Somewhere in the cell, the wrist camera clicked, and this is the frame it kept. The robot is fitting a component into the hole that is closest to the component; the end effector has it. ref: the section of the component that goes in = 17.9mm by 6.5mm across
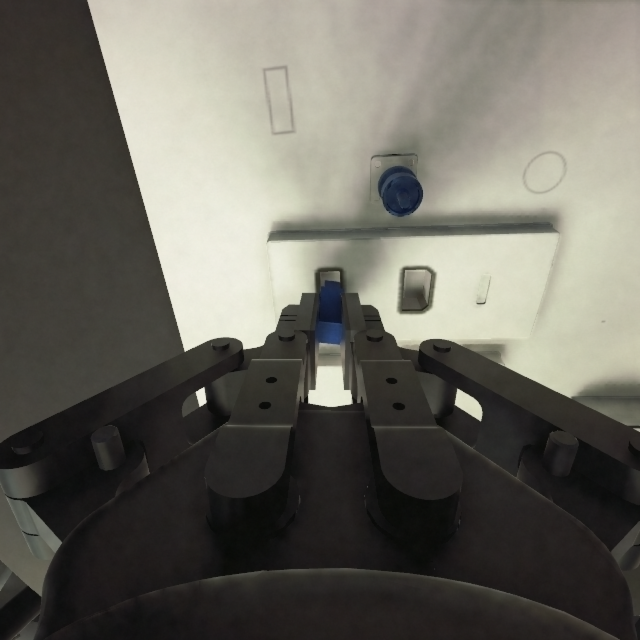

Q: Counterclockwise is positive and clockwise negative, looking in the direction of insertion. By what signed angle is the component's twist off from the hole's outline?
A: -6°
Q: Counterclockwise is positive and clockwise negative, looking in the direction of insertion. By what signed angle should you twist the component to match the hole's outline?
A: +6°
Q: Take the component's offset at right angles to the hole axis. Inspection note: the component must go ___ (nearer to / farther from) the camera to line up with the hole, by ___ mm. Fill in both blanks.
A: Nearer to, 2 mm
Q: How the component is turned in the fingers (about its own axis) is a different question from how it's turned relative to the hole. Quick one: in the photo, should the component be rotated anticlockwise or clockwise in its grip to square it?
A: It should be rotated anticlockwise in its grip.
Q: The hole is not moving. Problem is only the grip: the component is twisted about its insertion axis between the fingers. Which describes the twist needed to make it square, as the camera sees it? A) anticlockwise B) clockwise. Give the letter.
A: A
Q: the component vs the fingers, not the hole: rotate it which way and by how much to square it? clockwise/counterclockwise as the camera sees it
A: counterclockwise, 5°
